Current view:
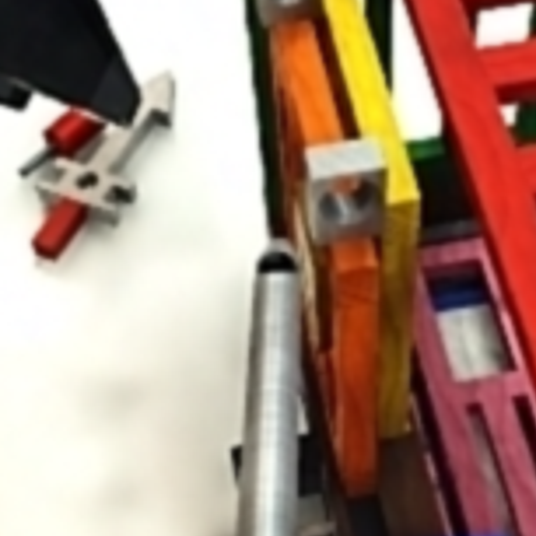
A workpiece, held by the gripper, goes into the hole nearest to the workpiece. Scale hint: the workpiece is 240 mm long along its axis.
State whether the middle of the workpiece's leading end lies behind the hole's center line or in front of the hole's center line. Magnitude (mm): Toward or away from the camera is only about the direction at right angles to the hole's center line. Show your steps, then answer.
Leading end at [279, 248], hole at [350, 201]
Gap along the axis ≈ 12.7 mm
Pushed straight in, it lands at [267, 196]
Its miss has a component of 26.4 px toward the viewer
Scale that way ≈ 4.03 px/mm
Offset = 26.4 / 4.03 = 6.6 mm
Answer: In front, 6.6 mm

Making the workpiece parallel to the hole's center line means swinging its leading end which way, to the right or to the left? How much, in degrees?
Left, 7°

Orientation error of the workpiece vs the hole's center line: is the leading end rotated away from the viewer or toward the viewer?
Away

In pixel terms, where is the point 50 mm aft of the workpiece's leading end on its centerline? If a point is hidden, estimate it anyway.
[270, 442]

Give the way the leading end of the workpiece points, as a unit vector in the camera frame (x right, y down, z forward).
[0.02, -0.72, 0.69]

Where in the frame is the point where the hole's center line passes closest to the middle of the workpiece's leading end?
[363, 253]

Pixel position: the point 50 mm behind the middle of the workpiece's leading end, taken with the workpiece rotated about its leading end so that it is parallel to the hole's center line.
[333, 493]

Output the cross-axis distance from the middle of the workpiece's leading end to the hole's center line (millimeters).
15.5 mm
